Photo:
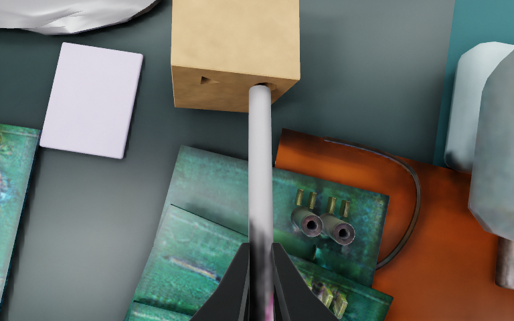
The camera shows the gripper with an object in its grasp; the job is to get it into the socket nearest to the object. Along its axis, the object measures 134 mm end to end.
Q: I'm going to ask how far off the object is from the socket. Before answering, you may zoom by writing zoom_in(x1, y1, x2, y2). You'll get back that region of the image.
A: zoom_in(230, 70, 330, 170)
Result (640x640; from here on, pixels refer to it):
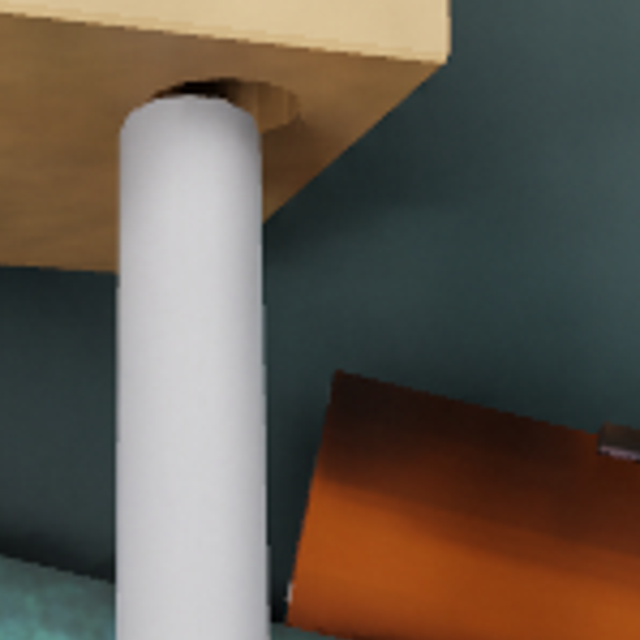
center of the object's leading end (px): (189,125)
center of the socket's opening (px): (223,108)
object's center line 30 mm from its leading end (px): (192,531)
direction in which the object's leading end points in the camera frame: [0.00, -0.97, 0.23]
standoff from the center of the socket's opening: 1.9 mm
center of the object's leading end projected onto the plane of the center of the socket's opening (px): (189,99)
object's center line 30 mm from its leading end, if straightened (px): (189,544)
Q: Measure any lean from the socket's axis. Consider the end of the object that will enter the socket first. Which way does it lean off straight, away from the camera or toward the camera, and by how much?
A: Away from the camera, 9°
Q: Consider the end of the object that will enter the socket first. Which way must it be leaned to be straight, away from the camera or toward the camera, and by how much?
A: Toward the camera, 9°
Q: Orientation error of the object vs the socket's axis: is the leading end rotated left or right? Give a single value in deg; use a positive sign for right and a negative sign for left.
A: 0
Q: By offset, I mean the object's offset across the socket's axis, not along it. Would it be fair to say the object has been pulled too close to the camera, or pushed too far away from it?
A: pulled
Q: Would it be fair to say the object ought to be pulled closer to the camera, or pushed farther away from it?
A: pushed
